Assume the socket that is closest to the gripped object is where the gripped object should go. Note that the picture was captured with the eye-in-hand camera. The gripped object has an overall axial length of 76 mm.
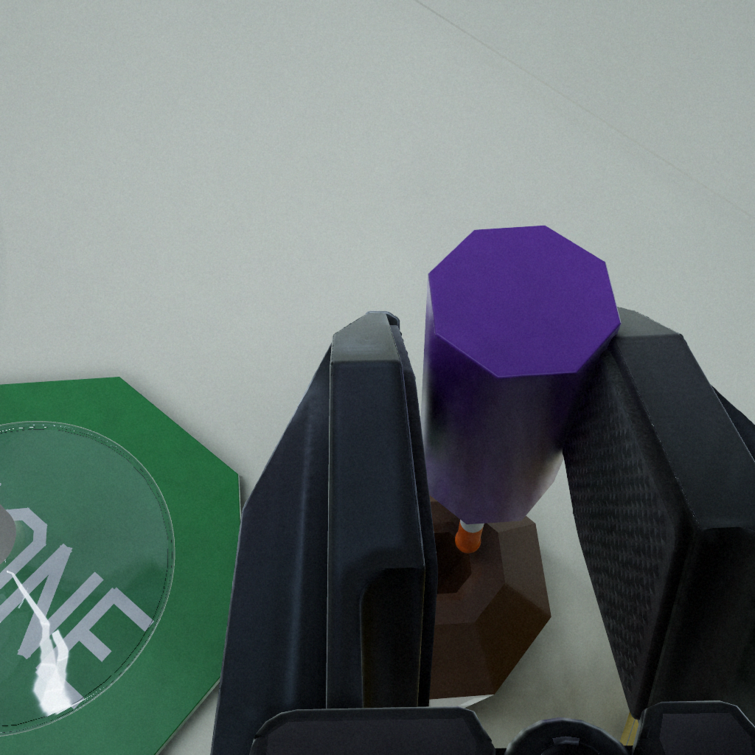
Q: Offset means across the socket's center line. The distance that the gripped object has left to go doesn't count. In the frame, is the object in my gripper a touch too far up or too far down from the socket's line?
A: up
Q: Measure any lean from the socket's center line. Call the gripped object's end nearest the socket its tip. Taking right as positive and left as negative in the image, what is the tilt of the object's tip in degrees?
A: 6°
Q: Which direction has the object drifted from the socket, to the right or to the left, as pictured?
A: It has drifted to the right.
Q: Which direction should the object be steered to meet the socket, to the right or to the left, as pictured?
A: It should be steered to the left.
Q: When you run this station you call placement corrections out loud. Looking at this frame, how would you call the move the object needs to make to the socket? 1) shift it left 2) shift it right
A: 1
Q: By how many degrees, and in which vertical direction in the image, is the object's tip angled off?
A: 3° down
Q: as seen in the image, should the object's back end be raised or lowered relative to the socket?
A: it should be lowered.
